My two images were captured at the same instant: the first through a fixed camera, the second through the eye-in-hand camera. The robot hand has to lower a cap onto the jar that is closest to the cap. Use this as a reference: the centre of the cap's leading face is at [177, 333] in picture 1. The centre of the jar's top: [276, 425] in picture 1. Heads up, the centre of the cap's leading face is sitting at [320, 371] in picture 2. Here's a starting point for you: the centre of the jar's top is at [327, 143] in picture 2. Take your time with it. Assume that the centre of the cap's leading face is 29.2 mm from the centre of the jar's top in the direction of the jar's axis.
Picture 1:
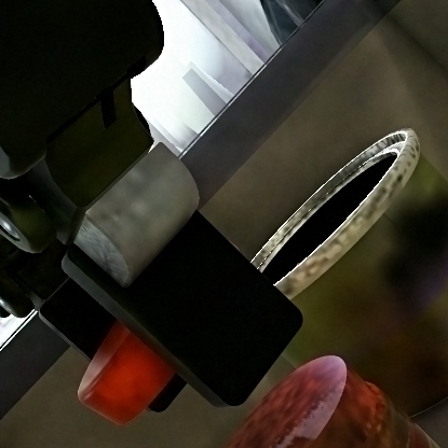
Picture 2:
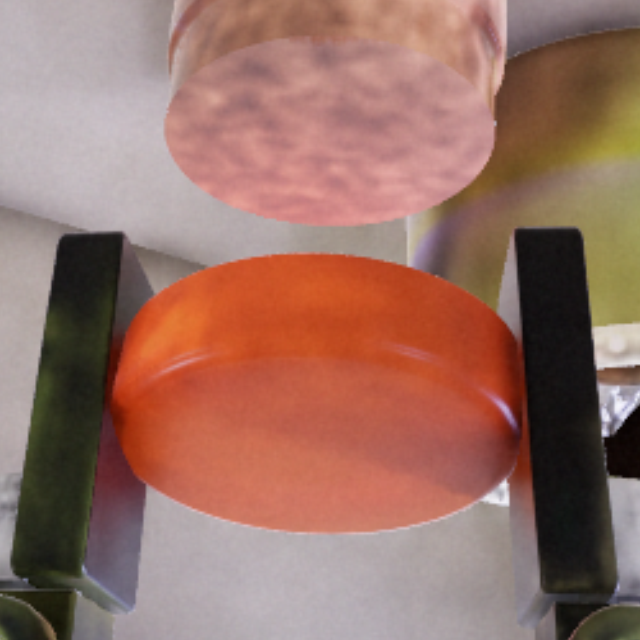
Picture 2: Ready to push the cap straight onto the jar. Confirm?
Not yet. Swing the cap's back end 9 degrees farther from the camera, pivoting on its leading end. Then guide it straight on.
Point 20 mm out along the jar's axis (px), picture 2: [320, 293]
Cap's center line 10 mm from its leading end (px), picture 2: [315, 454]
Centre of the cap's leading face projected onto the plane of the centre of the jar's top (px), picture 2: [329, 145]
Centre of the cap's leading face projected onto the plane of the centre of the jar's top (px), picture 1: [276, 423]

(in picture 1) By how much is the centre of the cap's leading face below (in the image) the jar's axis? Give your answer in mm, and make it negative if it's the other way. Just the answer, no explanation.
0
